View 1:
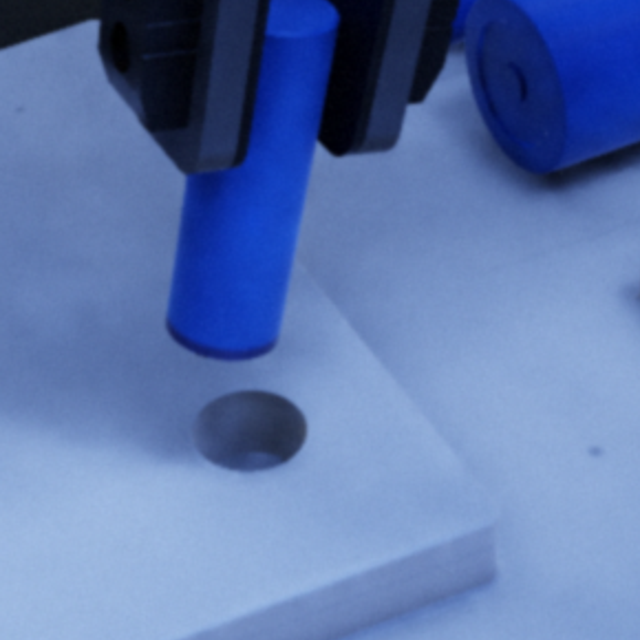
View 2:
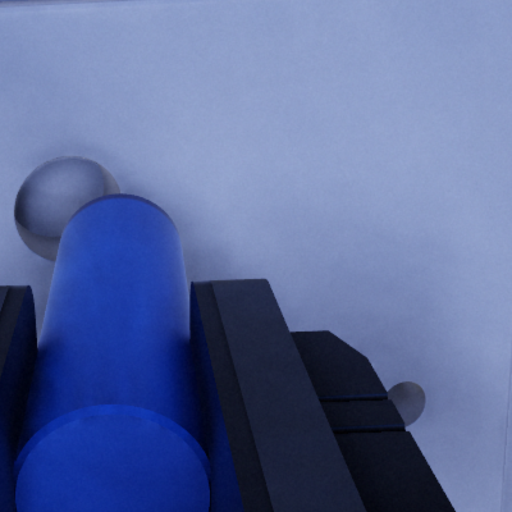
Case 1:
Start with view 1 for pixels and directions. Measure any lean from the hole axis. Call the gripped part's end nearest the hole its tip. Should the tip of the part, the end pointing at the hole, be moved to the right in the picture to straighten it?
Yes
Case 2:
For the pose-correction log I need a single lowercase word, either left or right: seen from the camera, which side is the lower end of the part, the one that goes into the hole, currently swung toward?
left
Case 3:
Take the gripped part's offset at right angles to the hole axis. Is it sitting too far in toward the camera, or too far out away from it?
Too far in toward the camera
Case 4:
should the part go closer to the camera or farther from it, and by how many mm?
farther from the camera, 1.2 mm
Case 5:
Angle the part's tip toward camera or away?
away
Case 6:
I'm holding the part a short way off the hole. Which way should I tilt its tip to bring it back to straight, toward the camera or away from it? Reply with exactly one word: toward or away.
away
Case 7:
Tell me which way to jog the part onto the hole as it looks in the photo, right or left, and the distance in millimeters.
Right, 2.7 millimeters
